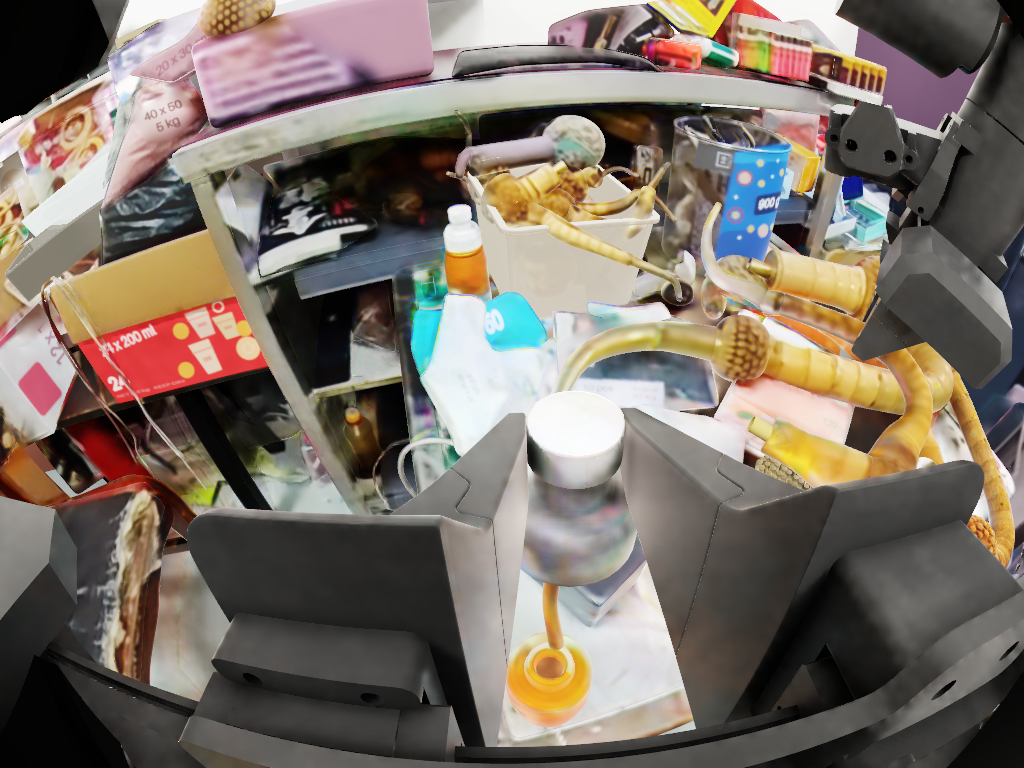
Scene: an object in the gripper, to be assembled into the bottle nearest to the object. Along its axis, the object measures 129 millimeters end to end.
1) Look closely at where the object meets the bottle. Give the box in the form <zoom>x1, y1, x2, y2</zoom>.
<zoom>500, 620, 620, 740</zoom>
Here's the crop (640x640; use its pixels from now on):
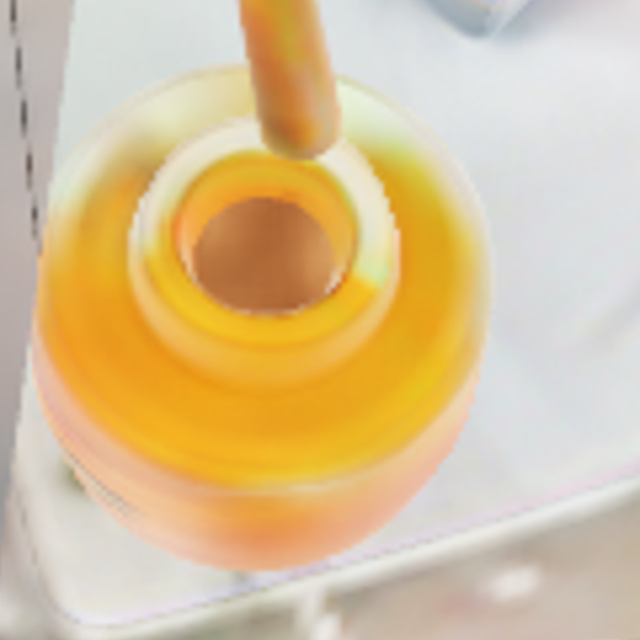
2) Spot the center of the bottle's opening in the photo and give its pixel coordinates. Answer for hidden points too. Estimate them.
(266, 229)
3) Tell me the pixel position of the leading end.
(299, 127)
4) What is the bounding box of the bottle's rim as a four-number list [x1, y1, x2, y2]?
[176, 147, 356, 313]
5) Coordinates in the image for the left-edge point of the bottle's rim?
(175, 232)
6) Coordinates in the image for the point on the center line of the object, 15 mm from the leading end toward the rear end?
(305, 56)
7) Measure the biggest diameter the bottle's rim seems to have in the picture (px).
180
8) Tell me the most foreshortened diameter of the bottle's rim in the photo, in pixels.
165
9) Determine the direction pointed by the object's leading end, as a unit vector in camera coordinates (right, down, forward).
[0.05, 0.80, 0.60]
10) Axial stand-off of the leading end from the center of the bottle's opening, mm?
Unclear from nearly end-on: roughly 0 to 9 mm. A look from the side would help.
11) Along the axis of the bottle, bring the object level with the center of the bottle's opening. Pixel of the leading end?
(297, 144)
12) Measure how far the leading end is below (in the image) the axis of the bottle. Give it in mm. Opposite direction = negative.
-7.4
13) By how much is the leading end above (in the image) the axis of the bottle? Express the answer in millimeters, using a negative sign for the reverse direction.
7.4
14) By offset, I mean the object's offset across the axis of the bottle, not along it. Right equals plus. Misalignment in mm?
2.8 mm
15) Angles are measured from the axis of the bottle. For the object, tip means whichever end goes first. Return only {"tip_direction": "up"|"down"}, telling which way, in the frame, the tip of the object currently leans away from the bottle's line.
{"tip_direction": "down"}
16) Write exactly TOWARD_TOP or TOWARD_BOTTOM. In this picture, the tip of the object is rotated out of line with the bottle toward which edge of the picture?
TOWARD_BOTTOM
